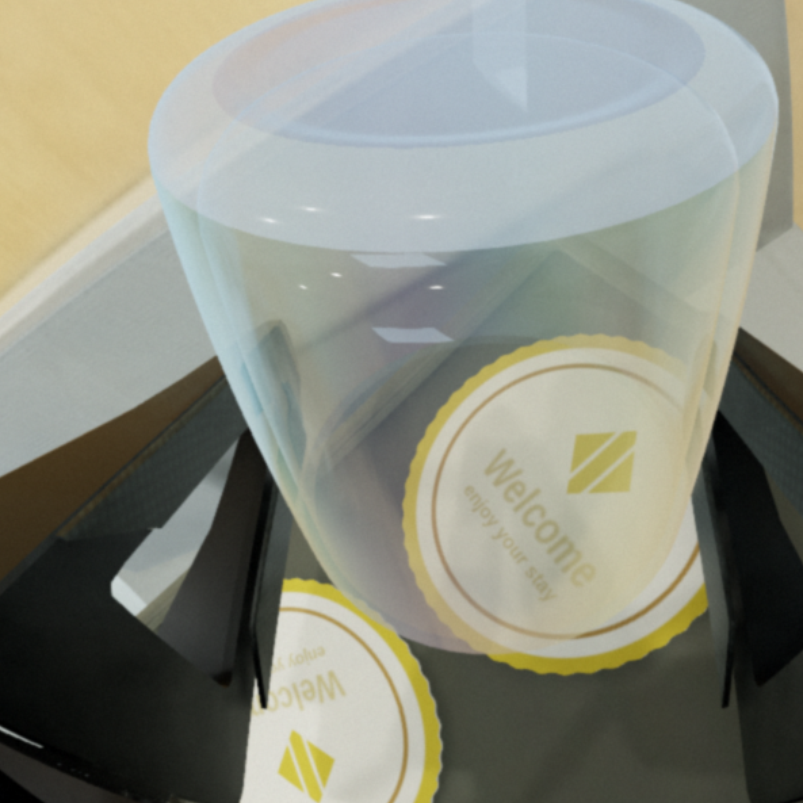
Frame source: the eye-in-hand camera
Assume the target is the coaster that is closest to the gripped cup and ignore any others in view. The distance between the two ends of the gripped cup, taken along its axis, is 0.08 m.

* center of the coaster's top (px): (564, 495)
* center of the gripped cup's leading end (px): (492, 470)
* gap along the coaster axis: 26.1 mm
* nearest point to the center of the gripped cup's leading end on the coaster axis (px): (524, 467)
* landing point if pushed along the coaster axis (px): (536, 498)
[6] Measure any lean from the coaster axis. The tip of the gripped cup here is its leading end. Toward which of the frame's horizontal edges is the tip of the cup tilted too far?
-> Toward the bottom edge
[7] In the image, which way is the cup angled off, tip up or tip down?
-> Tip down
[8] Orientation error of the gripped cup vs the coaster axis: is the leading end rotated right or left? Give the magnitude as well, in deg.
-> 18° left
